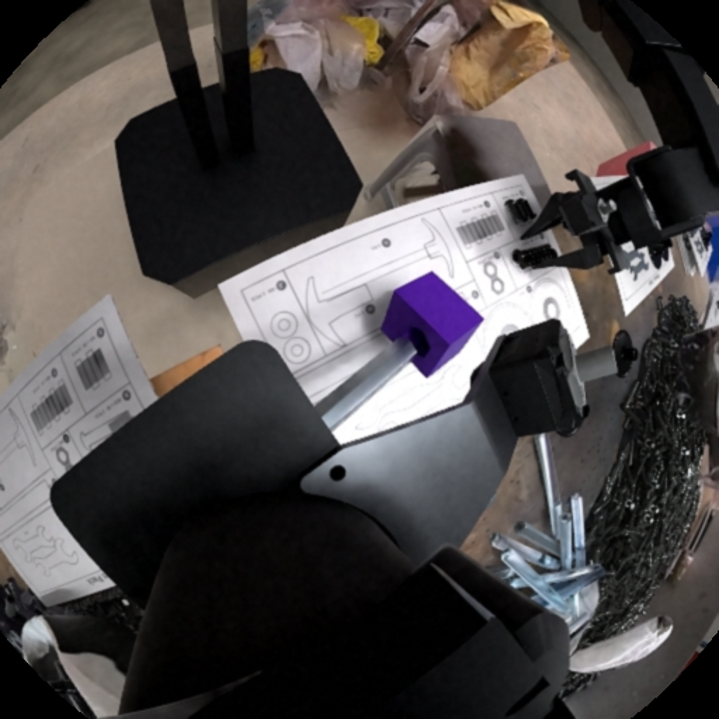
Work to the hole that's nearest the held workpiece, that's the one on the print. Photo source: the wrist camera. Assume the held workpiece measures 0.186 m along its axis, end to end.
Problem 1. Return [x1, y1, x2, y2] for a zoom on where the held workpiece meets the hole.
[300, 260, 450, 410]
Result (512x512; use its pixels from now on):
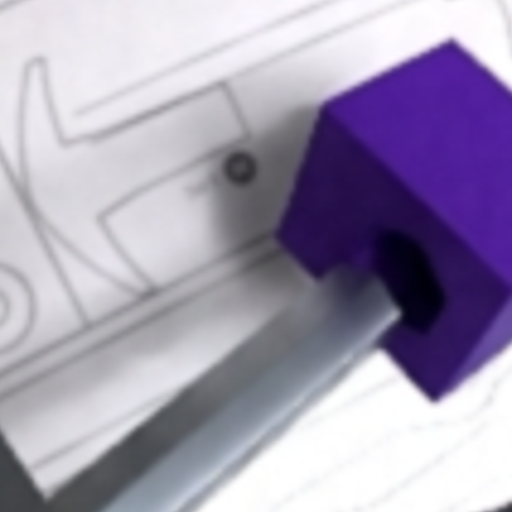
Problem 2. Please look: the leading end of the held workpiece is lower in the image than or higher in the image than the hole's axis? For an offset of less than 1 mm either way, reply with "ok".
ok
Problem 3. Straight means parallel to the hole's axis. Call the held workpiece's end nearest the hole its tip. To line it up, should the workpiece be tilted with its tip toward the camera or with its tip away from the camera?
Tilt it 3° with its tip toward the camera.
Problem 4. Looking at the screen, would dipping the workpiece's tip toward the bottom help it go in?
Yes
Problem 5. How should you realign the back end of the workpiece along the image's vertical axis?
Tilt it up
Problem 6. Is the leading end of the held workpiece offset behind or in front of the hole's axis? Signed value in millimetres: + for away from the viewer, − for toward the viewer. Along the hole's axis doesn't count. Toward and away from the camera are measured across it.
7.0
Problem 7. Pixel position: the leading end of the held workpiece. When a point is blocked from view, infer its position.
(364, 302)
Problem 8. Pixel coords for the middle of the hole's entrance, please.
(397, 278)
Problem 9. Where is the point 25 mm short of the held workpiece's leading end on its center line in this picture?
(280, 373)
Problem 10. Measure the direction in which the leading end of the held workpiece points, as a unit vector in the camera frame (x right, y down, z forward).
[0.69, -0.54, 0.49]
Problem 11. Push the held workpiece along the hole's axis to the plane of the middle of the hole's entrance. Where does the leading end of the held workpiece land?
(380, 291)
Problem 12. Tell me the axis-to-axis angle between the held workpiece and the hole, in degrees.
6
